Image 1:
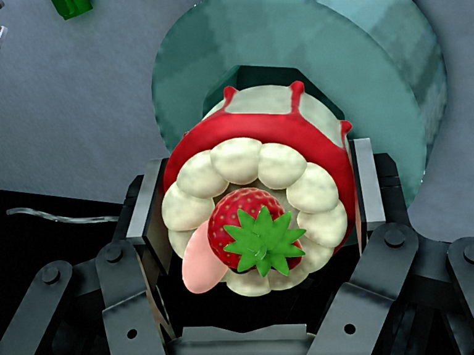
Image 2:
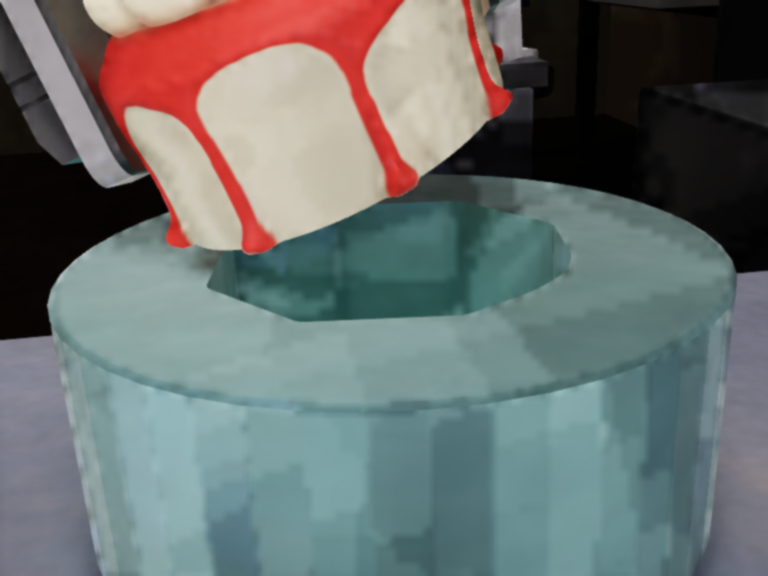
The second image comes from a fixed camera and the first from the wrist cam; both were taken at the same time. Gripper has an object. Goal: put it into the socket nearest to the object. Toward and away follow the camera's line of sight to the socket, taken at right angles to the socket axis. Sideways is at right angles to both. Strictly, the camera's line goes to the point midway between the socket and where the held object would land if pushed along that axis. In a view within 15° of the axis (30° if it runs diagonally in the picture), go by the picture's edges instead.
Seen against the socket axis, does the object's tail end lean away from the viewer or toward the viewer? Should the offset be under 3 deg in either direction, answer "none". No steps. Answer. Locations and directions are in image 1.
toward
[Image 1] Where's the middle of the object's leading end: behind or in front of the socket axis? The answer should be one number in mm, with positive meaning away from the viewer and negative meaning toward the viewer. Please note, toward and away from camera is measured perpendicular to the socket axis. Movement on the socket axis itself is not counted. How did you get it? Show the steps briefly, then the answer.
Image 1: leading end at (267, 165), socket at (271, 140)
Image 2: leading end at (342, 149), socket at (389, 250)
Let g be the gap along the axis, d the offset away from image 1's camera, and s the offset to the right in image 1
s ≈ 5.1 mm
In image 1 it looks 8.8 mm out along the axis: 0.66 g + 0.75 d - 0.01 s = 8.8
In image 2 it looks 18.9 mm out along the axis: 0.95 g + 0.25 d + 0.19 s = 18.9
Solving: g = 20.5 mm, d = -6.3 mm
Final answer: -6.3
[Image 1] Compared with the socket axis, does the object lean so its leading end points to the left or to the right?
left
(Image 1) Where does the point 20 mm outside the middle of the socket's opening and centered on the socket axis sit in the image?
(250, 165)
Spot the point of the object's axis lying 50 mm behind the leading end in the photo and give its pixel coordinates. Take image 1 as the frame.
(252, 241)
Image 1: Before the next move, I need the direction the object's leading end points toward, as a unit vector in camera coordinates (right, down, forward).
[0.14, -0.48, 0.87]
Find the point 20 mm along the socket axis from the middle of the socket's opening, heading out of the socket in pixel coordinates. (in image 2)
(384, 147)
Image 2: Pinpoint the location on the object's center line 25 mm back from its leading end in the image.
(281, 21)
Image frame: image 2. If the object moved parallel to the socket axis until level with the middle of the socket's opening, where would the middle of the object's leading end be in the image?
(348, 254)
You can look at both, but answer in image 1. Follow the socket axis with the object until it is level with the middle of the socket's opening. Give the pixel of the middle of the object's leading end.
(287, 138)
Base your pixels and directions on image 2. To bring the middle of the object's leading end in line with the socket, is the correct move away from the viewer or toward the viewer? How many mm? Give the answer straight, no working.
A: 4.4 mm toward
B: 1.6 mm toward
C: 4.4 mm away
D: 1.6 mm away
D
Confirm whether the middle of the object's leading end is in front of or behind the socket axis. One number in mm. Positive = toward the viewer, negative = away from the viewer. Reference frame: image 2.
1.6
